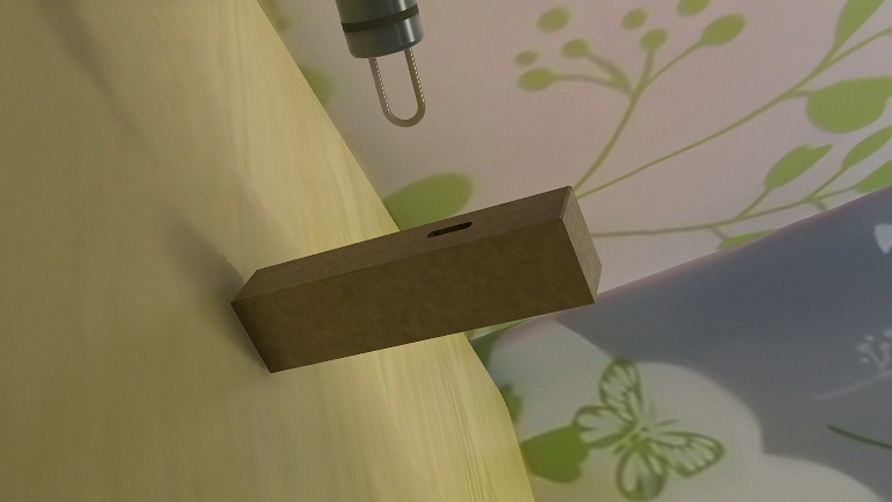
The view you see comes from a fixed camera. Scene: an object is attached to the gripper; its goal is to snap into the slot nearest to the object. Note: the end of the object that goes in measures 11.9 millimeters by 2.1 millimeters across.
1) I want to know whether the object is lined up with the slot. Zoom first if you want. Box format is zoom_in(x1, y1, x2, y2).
zoom_in(260, 0, 610, 350)
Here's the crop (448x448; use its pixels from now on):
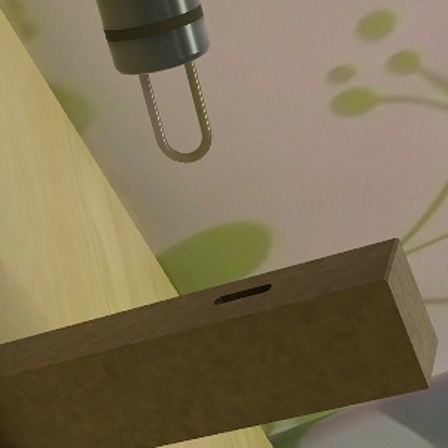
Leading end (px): (190, 162)
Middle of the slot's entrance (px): (242, 294)
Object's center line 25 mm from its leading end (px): (158, 39)
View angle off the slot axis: 68°
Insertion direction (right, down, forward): [0.38, 0.84, 0.39]
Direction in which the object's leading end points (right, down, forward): [0.23, 0.89, 0.39]
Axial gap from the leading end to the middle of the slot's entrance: 30 mm
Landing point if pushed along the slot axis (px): (247, 290)
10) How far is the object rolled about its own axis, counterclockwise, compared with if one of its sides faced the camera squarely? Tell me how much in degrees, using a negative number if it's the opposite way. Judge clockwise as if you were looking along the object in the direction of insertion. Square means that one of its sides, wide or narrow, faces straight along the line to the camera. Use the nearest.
-21
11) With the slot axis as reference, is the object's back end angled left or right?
Right
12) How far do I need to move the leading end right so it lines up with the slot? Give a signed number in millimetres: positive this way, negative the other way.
-1
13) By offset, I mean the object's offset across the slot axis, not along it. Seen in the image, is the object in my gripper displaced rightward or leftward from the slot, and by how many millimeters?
Rightward, 1 mm
